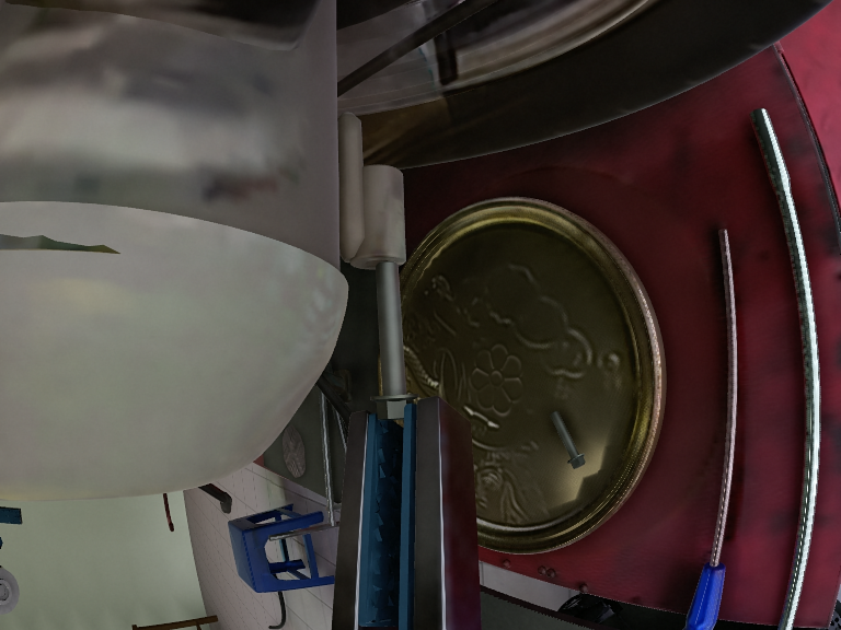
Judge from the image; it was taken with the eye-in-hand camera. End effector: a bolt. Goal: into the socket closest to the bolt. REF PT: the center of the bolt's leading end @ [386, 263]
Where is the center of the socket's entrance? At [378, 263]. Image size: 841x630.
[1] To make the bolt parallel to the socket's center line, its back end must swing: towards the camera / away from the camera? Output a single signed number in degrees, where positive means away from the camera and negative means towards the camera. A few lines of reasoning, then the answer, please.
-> If it were straight, the bolt would be seen about 76° from end-on
It's seen about 71° from end-on
Its back end leans 76 - 71 = 5° towards the camera, so its leading end points away from the camera
Final answer: 5

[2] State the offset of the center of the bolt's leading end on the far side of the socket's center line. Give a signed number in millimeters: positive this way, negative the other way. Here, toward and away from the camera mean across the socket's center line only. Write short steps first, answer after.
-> Leading end at [386, 263], socket at [378, 263]
Gap along the axis ≈ 0.9 mm
Pushed straight in, it lands at [386, 260]
Its miss has a component of 2.7 px towards the camera
Scale that way ≈ 0.94 px/mm
Offset = 2.7 / 0.94 = 2.9 mm
Final answer: -2.9

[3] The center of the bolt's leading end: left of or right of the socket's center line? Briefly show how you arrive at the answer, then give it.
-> Leading end at [386, 263], socket at [378, 263]
Gap along the axis ≈ 0.9 mm
Pushed straight in, it lands at [386, 260]
Its miss has a component of 8.7 px right
Scale that way ≈ 3.78 px/mm
Offset = 8.7 / 3.78 = 2.3 mm
Final answer: Right
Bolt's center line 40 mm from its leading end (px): [396, 419]
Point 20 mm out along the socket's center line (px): [381, 338]
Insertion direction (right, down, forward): [-0.06, -0.99, 0.13]
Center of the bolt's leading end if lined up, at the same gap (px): [378, 266]
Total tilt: 5°
